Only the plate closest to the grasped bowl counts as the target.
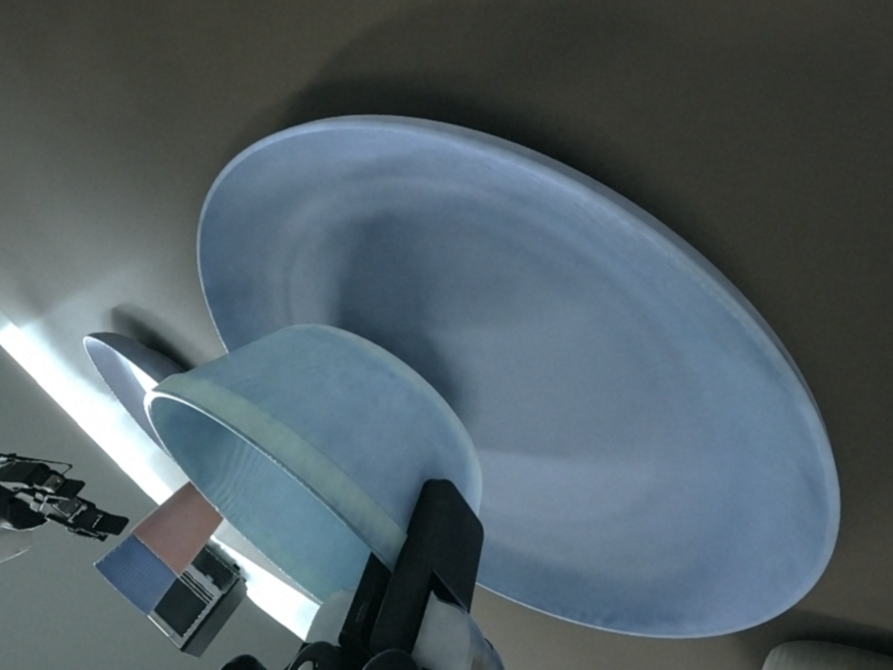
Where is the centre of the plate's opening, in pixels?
(415, 429)
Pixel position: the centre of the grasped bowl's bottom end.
(371, 416)
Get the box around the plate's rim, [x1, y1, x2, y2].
[203, 131, 823, 631]
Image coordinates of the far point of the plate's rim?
(355, 501)
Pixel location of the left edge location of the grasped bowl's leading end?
(282, 348)
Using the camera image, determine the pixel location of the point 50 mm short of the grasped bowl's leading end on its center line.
(281, 532)
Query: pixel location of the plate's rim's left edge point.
(203, 268)
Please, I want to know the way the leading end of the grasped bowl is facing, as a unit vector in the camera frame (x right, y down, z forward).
[0.52, -0.55, 0.65]
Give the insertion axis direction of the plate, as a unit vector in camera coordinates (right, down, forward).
[0.52, -0.55, 0.65]
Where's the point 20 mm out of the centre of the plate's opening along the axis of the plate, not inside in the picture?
(387, 473)
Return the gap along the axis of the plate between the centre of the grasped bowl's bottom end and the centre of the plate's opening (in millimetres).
2.7 mm
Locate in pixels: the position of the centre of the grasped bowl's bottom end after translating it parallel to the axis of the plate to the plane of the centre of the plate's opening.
(374, 411)
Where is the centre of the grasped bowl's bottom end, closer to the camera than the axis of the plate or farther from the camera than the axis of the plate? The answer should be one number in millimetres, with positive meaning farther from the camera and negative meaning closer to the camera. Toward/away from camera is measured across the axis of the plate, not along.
8.8
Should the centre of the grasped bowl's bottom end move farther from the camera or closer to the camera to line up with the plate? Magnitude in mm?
Closer, 8.8 mm
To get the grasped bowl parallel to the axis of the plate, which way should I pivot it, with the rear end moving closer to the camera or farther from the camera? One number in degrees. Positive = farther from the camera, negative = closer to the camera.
0
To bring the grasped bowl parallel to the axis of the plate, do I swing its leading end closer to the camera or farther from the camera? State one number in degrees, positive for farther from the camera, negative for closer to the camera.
0
